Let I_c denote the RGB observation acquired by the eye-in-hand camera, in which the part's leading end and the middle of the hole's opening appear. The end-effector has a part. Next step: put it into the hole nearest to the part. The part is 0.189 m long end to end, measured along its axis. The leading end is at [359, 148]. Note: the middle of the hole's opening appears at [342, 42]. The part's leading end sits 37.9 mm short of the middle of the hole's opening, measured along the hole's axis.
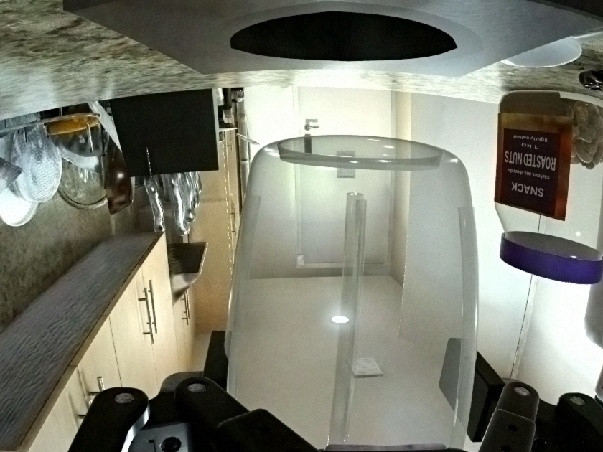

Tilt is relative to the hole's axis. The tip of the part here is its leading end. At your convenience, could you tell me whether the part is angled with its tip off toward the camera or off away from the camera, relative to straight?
Away
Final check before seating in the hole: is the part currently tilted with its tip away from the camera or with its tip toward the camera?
It is tilted with its tip 8° away from the camera.
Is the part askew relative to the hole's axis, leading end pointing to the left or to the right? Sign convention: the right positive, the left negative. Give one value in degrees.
1
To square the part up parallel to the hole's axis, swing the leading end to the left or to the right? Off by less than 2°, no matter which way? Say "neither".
neither
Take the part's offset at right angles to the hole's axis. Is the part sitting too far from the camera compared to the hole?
No
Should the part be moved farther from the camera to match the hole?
Yes
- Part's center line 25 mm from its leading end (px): [358, 226]
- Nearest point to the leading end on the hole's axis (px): [345, 147]
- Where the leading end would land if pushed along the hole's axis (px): [356, 33]
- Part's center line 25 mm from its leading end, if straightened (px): [359, 224]
